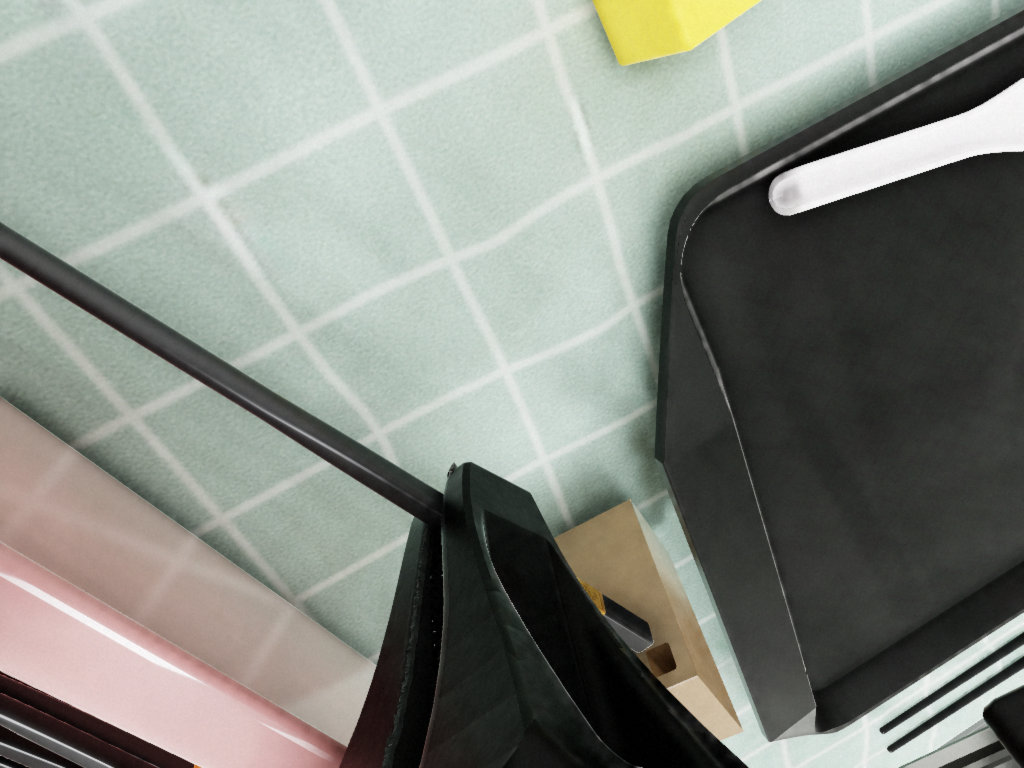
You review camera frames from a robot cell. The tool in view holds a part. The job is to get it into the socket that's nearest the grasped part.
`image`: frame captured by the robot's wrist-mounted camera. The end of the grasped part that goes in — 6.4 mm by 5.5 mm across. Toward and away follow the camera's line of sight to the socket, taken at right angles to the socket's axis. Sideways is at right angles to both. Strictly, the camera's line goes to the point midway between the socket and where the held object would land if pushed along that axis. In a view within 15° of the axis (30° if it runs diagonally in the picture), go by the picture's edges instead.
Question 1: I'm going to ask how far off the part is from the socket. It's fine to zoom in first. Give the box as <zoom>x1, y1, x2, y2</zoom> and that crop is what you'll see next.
<zoom>580, 600, 680, 700</zoom>
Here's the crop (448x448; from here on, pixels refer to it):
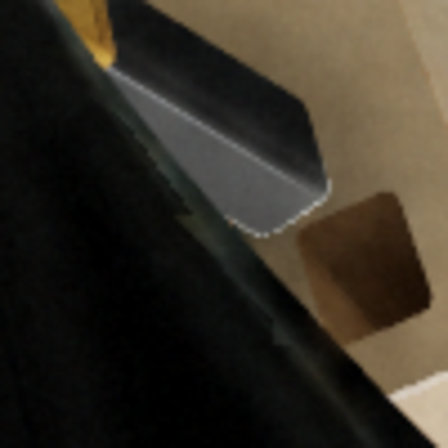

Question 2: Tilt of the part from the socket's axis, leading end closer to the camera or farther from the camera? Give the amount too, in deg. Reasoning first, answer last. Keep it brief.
Leading end at (288, 172)
10 mm back along its center line: (168, 99)
If it were straight, that would be at (210, 82)
The difference has a component of 21.6 px farther from the camera
At about 15.69 px/mm, that's 21.6 / 15.69 = 1.4 mm
Its tail end leans asin(1.4 / 10) = 8° that way, so its leading end points closer to the camera
Final answer: closer, 8°

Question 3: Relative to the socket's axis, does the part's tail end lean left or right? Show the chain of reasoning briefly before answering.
Leading end at (288, 172)
10 mm back along its center line: (168, 99)
If it were straight, that would be at (210, 82)
The difference has a component of 42.1 px left
At about 18.46 px/mm, that's 42.1 / 18.46 = 2.3 mm
Its tail end leans asin(2.3 / 10) = 13° that way, so its leading end points right
Final answer: left

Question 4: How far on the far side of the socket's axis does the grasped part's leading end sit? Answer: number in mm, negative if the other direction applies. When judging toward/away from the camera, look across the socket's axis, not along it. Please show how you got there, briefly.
Leading end at (288, 172), socket at (363, 268)
Gap along the axis ≈ 9.9 mm
Pushed straight in, it lands at (359, 256)
Its miss has a component of 10.7 px farther from the camera
Scale that way ≈ 16.2 px/mm
Offset = 10.7 / 16.2 = 0.7 mm
Final answer: 0.7
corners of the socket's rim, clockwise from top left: (292, 231), (394, 185), (437, 306), (330, 353)
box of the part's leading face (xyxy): [238, 99, 340, 248]
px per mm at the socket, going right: 17.4
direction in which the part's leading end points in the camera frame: [0.74, 0.57, 0.37]
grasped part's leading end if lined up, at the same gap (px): (291, 184)
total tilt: 15°
